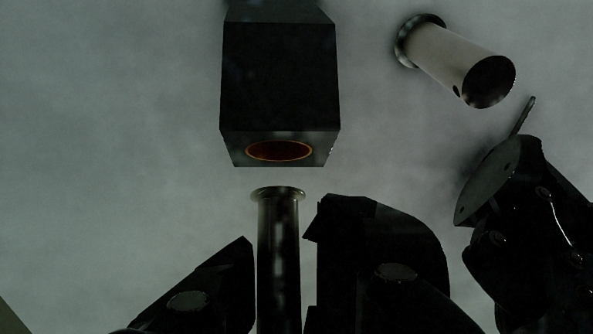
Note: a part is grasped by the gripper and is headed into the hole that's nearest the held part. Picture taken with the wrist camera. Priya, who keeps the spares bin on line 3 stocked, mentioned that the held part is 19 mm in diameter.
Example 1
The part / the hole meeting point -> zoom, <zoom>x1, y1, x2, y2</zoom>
<zoom>130, 64, 400, 334</zoom>
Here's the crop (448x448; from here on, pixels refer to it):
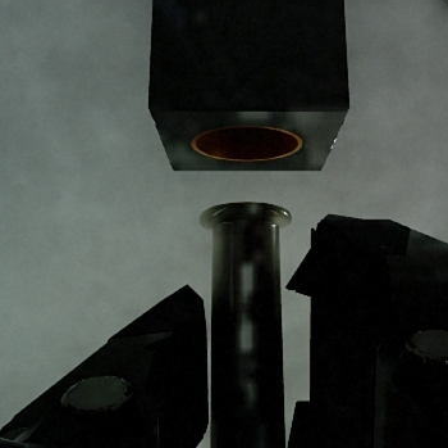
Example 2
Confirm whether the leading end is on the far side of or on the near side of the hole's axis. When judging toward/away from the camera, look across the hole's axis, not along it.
far side
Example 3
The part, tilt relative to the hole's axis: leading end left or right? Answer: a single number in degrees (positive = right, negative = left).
0
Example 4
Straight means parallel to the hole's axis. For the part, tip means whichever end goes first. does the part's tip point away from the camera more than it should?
yes
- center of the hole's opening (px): (247, 144)
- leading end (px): (245, 213)
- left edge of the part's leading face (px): (199, 214)
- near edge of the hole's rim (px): (247, 127)
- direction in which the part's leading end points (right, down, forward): [-0.03, -0.94, 0.33]
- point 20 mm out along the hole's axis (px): (247, 239)
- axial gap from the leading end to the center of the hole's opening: 14.3 mm
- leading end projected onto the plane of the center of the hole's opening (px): (245, 147)
